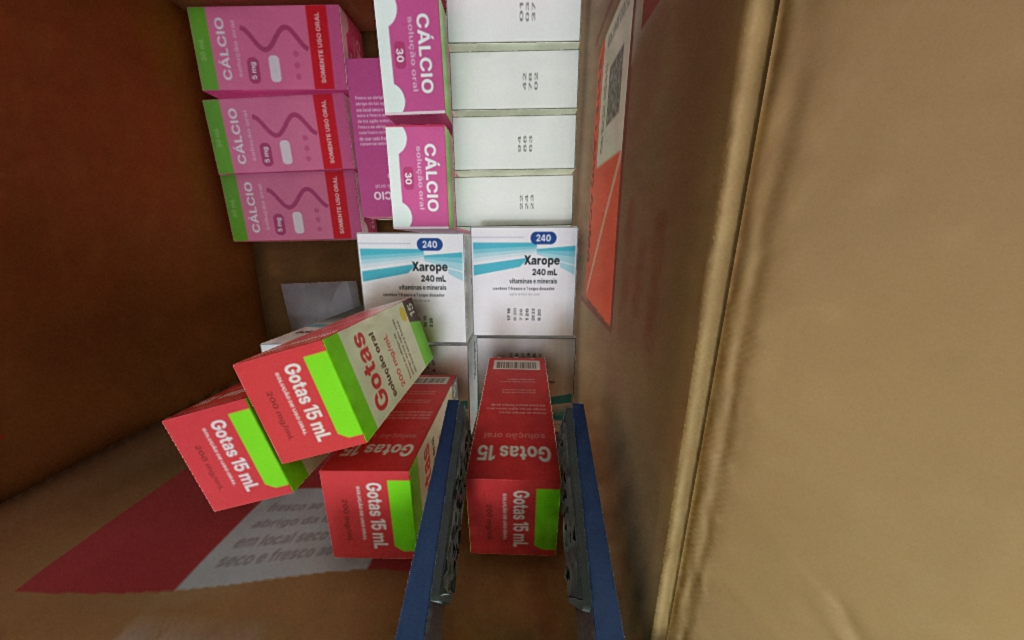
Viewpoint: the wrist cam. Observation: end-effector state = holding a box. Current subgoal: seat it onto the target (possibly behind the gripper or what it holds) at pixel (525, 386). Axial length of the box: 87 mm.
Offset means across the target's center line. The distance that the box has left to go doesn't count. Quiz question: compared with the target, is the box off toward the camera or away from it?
Toward it

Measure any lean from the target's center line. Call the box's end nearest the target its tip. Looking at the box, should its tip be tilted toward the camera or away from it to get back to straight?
away

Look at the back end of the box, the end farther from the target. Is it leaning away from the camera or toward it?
Away

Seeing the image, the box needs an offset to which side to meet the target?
The right

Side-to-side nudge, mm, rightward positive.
5.4 mm
